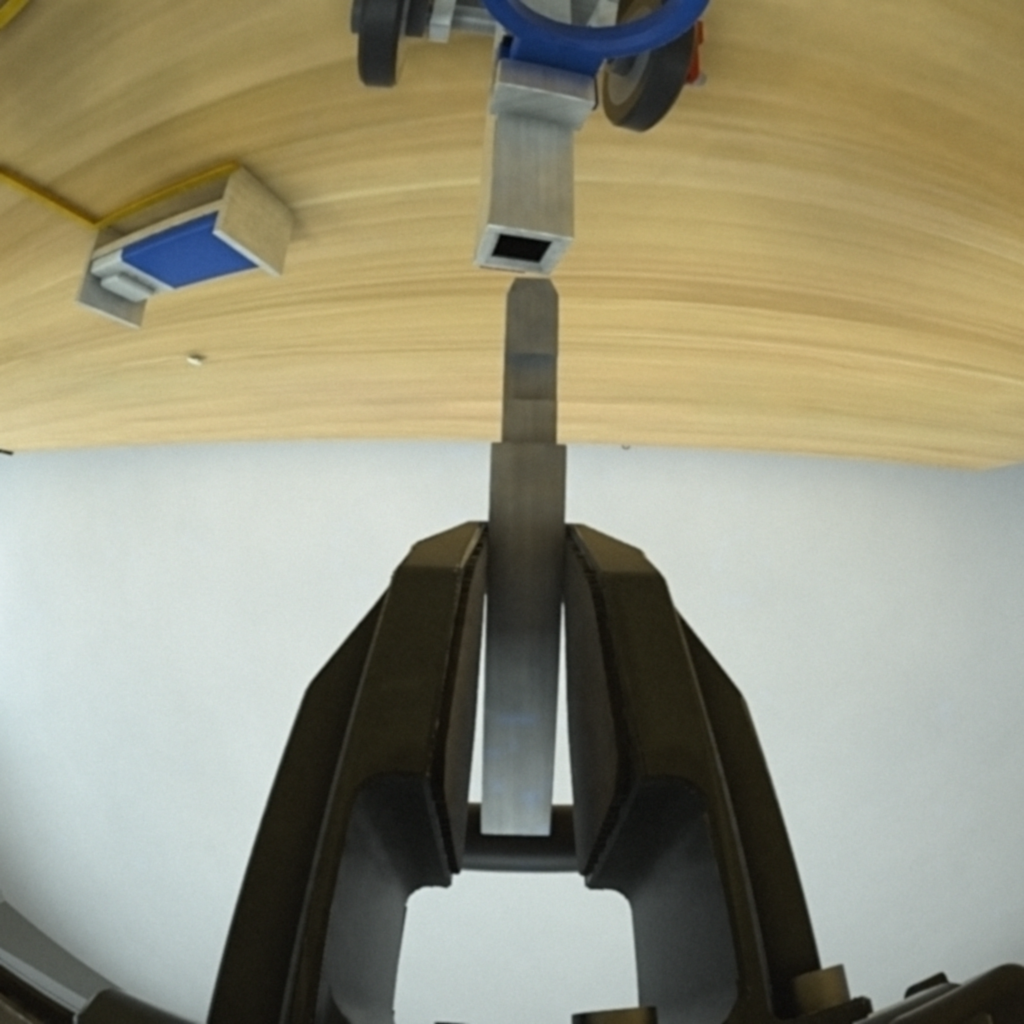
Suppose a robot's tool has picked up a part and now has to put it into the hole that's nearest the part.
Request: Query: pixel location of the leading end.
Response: [532, 284]
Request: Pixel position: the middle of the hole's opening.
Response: [521, 252]
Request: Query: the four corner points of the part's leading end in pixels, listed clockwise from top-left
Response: [511, 274], [553, 276], [551, 293], [512, 292]
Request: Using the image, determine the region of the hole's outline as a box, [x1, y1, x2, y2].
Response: [487, 234, 557, 269]
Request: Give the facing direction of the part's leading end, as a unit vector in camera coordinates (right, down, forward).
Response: [0.03, -1.00, 0.03]
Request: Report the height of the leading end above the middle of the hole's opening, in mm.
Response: 5.0 mm
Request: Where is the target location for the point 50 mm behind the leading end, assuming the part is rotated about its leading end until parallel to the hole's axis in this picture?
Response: [520, 566]
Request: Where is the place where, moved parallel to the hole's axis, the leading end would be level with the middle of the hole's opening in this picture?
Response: [533, 261]
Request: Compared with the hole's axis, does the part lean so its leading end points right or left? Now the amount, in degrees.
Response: Left, 1°
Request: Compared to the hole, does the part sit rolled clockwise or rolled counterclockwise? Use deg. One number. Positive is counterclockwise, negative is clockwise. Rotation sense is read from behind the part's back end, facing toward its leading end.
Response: 13
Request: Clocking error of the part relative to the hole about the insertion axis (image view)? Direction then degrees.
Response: CCW 13 deg
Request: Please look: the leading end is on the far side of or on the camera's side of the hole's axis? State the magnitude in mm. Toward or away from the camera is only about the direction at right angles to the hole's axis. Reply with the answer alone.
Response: Far side, 3.1 mm
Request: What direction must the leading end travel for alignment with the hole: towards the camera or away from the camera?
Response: Towards
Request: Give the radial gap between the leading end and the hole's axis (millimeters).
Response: 3.8 mm
